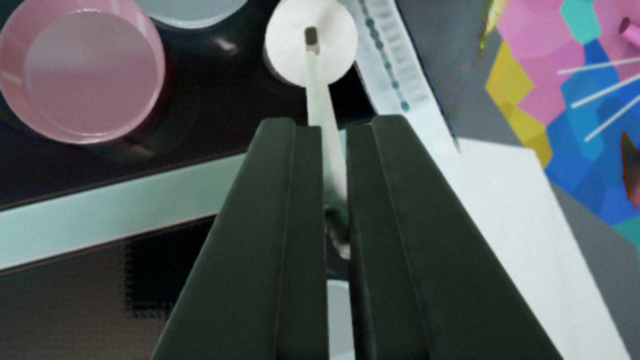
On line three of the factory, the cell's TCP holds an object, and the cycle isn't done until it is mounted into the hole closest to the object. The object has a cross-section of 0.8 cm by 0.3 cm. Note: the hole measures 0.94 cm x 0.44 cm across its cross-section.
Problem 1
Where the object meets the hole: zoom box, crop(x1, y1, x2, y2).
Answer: crop(260, 0, 370, 110)
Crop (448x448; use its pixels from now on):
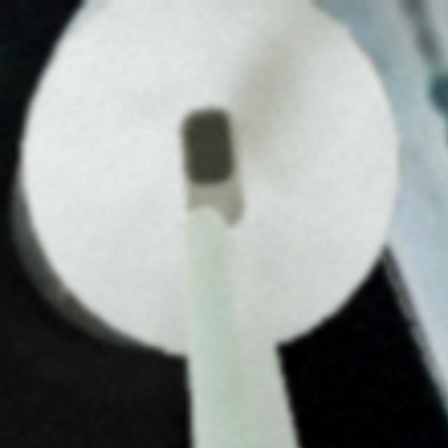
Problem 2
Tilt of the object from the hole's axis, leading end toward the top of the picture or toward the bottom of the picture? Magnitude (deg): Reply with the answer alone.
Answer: up, 1 deg
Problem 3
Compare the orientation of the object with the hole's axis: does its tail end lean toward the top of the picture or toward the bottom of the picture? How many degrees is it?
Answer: down, 1 deg
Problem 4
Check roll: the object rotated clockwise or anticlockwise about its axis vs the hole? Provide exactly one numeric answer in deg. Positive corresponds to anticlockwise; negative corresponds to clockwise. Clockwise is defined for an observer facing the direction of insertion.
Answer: 24
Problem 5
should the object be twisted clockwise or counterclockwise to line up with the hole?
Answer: clockwise
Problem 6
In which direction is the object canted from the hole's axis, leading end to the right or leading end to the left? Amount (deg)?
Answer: 0 deg
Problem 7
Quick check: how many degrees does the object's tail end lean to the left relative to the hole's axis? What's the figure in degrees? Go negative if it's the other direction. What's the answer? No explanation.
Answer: 0
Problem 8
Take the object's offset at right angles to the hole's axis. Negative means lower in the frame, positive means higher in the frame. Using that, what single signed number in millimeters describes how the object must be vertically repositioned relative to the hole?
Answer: +3 mm
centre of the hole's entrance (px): [212, 169]
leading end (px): [222, 261]
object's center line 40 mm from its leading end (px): [241, 391]
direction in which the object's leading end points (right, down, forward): [-0.03, -0.35, 0.93]
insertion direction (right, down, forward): [-0.03, -0.33, 0.94]
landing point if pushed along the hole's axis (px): [214, 213]
